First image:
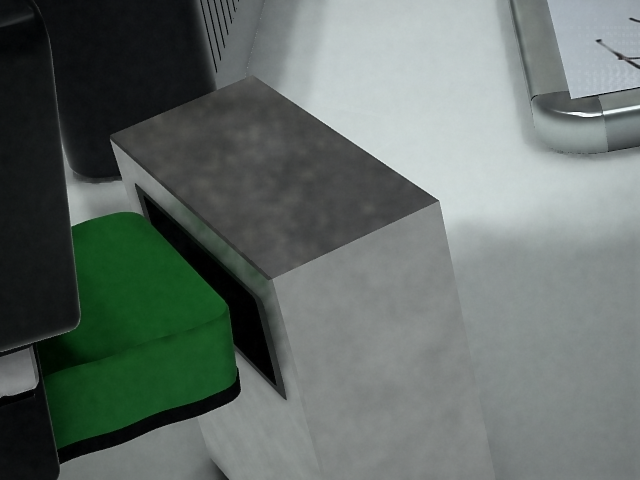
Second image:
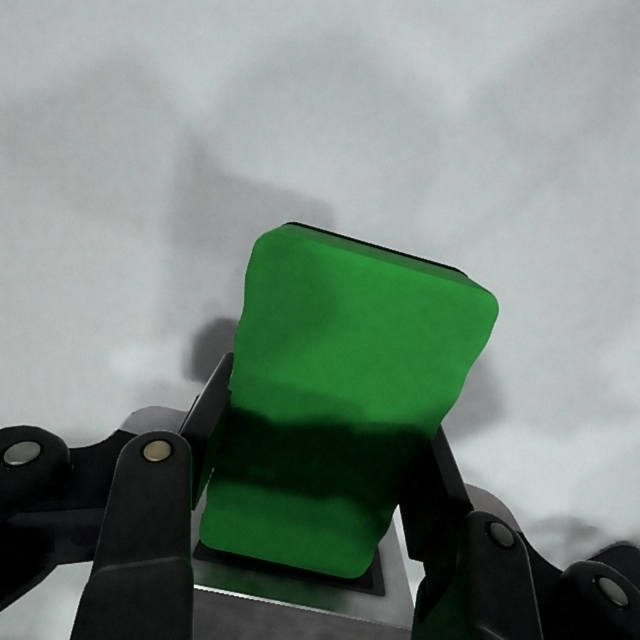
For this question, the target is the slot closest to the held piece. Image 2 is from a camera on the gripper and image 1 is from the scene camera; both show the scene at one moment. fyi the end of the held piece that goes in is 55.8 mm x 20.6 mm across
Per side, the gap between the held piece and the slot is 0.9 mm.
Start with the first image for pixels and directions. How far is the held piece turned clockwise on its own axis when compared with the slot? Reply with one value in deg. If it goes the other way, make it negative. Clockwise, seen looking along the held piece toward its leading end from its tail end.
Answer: +0.3
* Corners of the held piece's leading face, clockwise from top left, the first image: [140, 207], [234, 304], [247, 394], [155, 290]
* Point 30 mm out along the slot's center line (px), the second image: [314, 476]
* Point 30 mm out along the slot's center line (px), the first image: [76, 347]
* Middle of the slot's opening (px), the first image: [207, 287]

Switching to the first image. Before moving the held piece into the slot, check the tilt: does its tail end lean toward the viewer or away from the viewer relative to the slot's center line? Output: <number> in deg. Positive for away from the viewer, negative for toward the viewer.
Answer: -2.4

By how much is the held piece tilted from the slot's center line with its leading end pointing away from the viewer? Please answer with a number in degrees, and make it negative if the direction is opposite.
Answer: +2.4
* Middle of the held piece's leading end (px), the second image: [283, 535]

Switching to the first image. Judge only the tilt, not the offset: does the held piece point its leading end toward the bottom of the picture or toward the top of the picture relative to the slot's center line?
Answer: Down
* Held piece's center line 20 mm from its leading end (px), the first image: [99, 327]
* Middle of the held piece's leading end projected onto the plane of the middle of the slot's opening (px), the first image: [214, 286]
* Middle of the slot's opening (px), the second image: [293, 542]
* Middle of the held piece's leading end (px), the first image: [191, 297]

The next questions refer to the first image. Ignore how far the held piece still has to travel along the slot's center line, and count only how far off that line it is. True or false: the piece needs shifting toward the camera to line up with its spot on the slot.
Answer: False

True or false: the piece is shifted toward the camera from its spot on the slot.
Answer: True
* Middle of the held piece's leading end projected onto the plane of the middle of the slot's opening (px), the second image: [280, 546]
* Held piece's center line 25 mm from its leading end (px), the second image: [301, 485]

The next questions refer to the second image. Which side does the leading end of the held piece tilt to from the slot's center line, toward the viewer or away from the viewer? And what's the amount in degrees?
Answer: Away, 6.3°

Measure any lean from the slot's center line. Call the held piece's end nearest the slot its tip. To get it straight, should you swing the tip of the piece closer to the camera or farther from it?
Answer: closer
